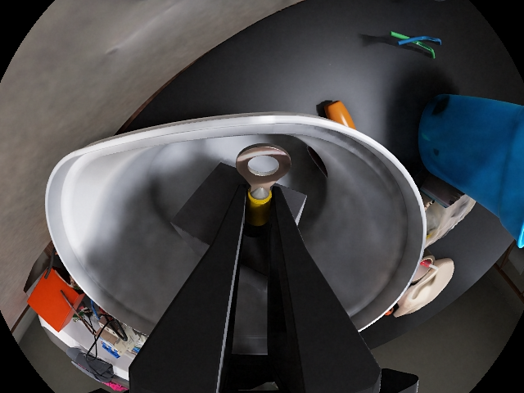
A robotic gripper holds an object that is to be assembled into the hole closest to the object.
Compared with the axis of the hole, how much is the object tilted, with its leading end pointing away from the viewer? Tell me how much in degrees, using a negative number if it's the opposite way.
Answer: +6

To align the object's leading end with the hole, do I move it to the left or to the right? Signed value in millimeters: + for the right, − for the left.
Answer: -1.7
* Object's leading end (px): (256, 214)
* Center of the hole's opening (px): (253, 223)
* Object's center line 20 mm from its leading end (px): (259, 191)
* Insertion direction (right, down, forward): [0.00, 0.59, 0.81]
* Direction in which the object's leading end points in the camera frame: [-0.08, 0.50, 0.86]
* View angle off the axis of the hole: 28°
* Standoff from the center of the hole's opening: 6.4 mm
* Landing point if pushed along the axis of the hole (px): (257, 220)
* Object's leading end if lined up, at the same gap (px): (253, 216)
